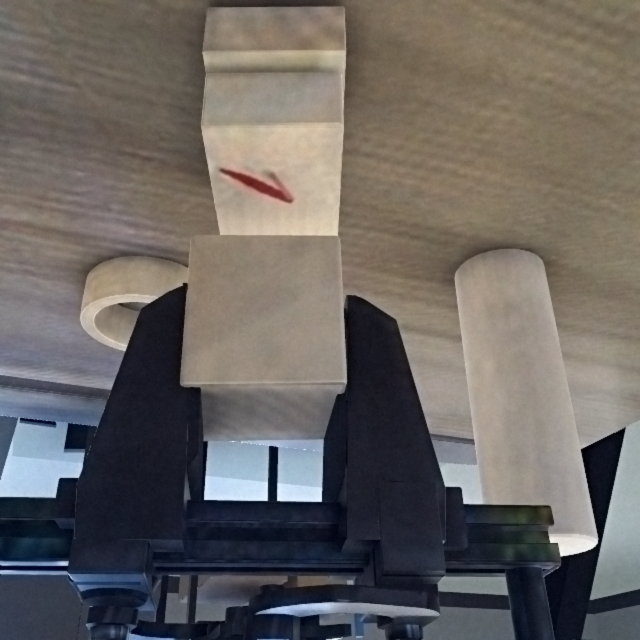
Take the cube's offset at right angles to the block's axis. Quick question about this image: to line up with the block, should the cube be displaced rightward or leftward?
It should be displaced rightward.
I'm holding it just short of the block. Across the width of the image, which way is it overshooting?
To the left.
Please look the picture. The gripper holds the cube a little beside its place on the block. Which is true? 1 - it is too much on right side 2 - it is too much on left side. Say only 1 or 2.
2
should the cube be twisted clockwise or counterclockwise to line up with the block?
counterclockwise
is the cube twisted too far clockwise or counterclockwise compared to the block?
clockwise
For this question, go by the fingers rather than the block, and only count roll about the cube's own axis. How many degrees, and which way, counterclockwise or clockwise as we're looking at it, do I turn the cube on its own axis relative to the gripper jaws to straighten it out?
2.7 degrees clockwise
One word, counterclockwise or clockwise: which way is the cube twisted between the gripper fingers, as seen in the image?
counterclockwise
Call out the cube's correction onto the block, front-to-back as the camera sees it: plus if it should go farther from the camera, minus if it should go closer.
+10.4 mm
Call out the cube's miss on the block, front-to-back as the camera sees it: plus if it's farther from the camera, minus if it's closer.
-10.4 mm
